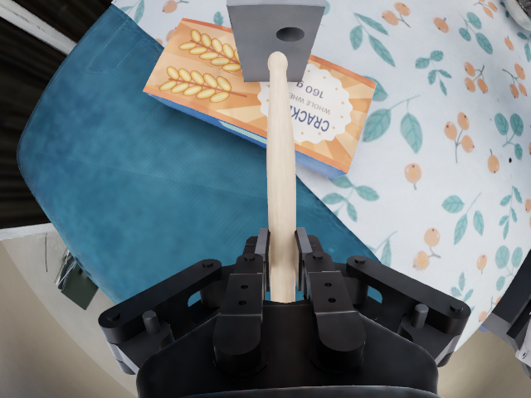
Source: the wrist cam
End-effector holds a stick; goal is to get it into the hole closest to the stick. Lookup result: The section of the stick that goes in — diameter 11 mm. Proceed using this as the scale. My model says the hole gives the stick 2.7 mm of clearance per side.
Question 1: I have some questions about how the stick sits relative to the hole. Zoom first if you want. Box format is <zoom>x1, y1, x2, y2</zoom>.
<zoom>230, 10, 340, 120</zoom>
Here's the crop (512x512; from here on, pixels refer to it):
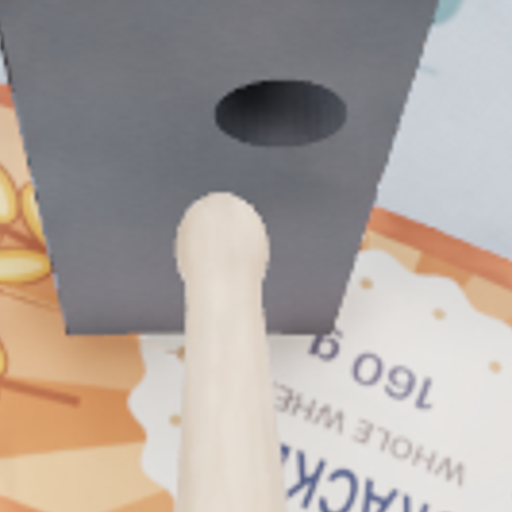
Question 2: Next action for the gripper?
Swing the stick's back end 9° closer to the camera, pivoting on its leading end. Shift the stick 7.9 mm right. Then slide it straight in.
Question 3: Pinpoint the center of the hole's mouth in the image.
(280, 115)
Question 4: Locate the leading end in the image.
(219, 195)
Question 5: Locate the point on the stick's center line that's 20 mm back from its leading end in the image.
(226, 349)
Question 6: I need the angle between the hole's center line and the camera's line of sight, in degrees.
57
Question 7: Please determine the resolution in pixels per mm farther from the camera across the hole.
4.1
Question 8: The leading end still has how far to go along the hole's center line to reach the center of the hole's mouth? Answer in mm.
12.1 mm
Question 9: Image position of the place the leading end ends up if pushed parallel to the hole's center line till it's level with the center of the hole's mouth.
(217, 115)
